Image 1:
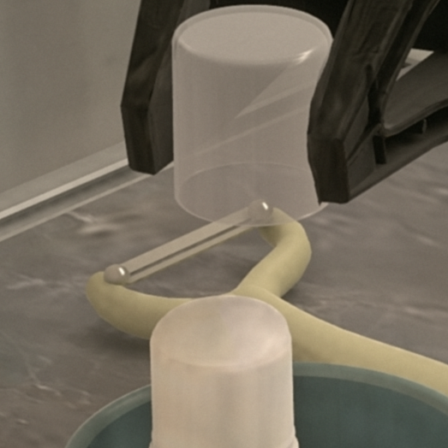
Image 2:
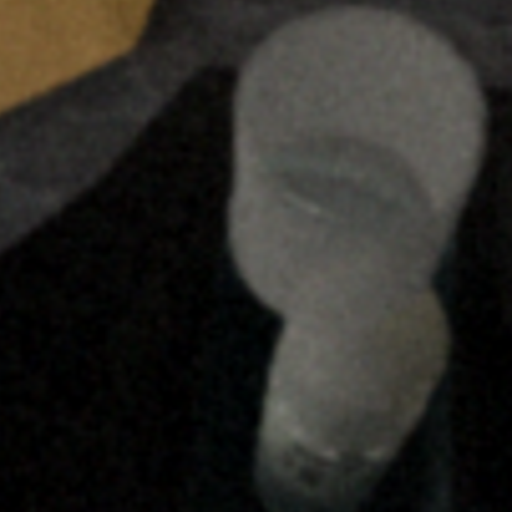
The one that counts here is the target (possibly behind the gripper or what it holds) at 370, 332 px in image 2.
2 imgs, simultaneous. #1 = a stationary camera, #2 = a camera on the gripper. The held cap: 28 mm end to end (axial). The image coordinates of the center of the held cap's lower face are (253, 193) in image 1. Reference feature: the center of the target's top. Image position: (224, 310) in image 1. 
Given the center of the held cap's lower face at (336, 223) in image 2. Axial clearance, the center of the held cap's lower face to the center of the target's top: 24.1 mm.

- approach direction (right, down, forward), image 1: [0.03, 0.89, 0.46]
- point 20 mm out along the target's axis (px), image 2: (392, 276)
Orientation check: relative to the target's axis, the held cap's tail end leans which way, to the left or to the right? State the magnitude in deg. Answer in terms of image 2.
left, 1°
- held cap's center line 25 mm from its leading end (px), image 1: (252, 49)
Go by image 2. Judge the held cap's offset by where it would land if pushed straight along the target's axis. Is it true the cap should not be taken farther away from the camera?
Yes
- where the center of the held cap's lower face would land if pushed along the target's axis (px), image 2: (317, 296)
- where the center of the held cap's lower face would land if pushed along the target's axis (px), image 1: (258, 327)
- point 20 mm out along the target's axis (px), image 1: (220, 200)
